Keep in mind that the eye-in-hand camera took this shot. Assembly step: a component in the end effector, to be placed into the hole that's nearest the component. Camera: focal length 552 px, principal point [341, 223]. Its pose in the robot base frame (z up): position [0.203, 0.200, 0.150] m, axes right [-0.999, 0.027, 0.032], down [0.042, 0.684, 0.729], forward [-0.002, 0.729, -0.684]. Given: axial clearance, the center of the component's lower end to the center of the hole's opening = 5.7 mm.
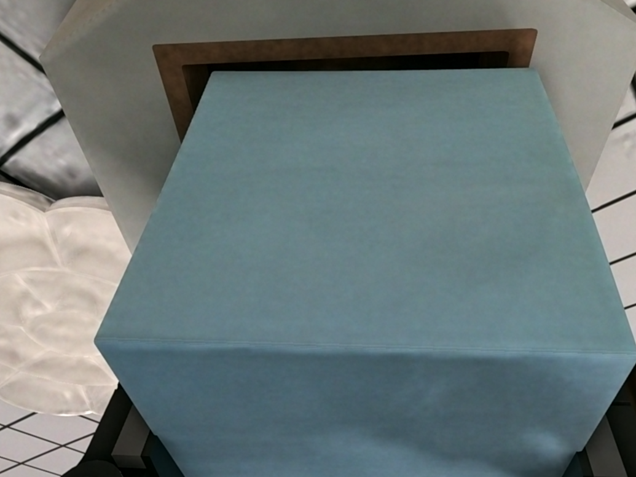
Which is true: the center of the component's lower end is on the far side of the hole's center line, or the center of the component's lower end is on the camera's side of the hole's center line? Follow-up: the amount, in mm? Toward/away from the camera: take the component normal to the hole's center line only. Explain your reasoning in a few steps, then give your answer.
Leading end at [371, 188], hole at [348, 178]
Gap along the axis ≈ 5.7 mm
Pushed straight in, it lands at [370, 174]
Its miss has a component of 2.2 px towards the camera
Scale that way ≈ 2.72 px/mm
Offset = 2.2 / 2.72 = 0.8 mm
Answer: Camera's side, 0.8 mm

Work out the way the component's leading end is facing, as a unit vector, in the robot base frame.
[-0.10, 0.03, -0.99]

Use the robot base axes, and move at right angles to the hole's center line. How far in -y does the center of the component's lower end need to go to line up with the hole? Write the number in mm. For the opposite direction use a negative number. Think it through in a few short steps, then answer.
Move right ≈ -6.1 mm, along [-1.00, -0.06, 0.00]
Move away from the camera ≈ 0.8 mm, along [-0.06, 1.00, 0.00]
y: -6.1 × -0.06 + 0.8 × 1.0 = 1.2 mm
Answer: -1.2

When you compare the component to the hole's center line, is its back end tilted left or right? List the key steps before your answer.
Leading end at [371, 188]
50 mm back along its center line: [364, 352]
If it were straight, that would be at [388, 357]
The difference has a component of 23.4 px left
At about 4.94 px/mm, that's 23.4 / 4.94 = 4.7 mm
Its back end leans asin(4.7 / 50) = 5° that way, so its leading end points right
Answer: Left

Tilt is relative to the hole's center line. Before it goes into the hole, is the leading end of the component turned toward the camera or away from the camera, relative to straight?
away

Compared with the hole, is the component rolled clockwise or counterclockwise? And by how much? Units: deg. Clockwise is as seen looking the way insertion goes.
Counterclockwise, 1°

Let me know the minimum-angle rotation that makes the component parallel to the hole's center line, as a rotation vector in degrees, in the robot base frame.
[-2, -6, 0]
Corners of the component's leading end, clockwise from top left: [212, 67], [537, 66], [488, 277], [258, 272]
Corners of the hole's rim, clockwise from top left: [180, 64], [509, 50], [465, 258], [235, 268]
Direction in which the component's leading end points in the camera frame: [0.07, -0.71, 0.71]
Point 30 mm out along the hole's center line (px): [353, 263]
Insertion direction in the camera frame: [-0.03, -0.73, 0.68]
